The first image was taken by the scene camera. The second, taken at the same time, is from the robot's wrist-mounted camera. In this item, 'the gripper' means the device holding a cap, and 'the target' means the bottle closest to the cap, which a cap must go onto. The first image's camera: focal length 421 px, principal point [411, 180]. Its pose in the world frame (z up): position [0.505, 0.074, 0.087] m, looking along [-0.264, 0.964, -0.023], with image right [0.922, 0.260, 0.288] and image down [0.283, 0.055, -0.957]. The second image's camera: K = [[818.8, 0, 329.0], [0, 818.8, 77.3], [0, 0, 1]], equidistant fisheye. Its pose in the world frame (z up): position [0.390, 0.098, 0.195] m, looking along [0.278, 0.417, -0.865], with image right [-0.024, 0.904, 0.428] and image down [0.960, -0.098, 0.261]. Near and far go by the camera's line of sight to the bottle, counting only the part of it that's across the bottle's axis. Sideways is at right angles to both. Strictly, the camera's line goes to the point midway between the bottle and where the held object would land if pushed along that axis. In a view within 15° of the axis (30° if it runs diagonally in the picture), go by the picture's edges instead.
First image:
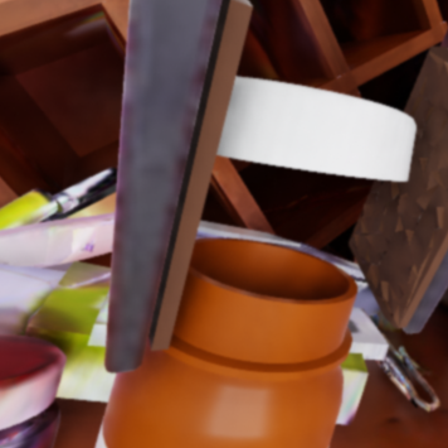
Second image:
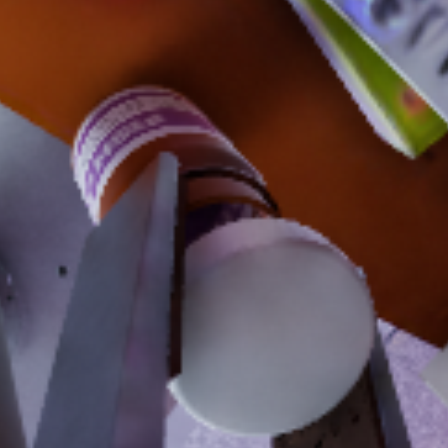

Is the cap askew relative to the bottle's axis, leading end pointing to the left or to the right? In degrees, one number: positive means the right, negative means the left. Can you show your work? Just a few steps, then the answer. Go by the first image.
Leading end at [303, 163]
10 mm back along its center line: [312, 106]
If it were straight, that would be at [319, 108]
The difference has a component of 7.8 px to the left
At about 5.96 px/mm, that's 7.8 / 5.96 = 1.3 mm
Its rear end leans asin(1.3 / 10) = 7° that way, so its leading end points to the right
So: 7

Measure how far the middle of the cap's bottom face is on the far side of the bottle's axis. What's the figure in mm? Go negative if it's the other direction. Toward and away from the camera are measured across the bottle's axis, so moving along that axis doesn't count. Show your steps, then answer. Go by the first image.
The first image: leading end at [303, 163], bottle at [272, 266]
The second image: leading end at [255, 317], bottle at [218, 268]
Let g be the gap along the axis, d the offset away from the first image's camera, and s the offset to the right in the first image
s ≈ 0.2 mm
In the first image it looks 18.0 mm out along the axis: 0.96 g + 0.29 d = 18.0
In the second image it looks 0.3 mm across the axis (right is positive): 1.0 d + 0.04 s = 0.3
Solving: g = 18.7 mm, d = 0.3 mm
So: 0.3
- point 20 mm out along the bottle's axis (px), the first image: [304, 156]
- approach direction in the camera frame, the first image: [-0.29, 0.96, 0.02]
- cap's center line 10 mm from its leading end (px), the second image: [273, 342]
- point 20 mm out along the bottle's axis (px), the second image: [255, 321]
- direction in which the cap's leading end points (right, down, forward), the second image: [-0.38, -0.15, 0.91]
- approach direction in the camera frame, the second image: [-0.43, -0.26, 0.87]
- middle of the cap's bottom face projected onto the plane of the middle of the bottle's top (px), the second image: [220, 268]
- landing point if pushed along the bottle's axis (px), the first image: [273, 266]
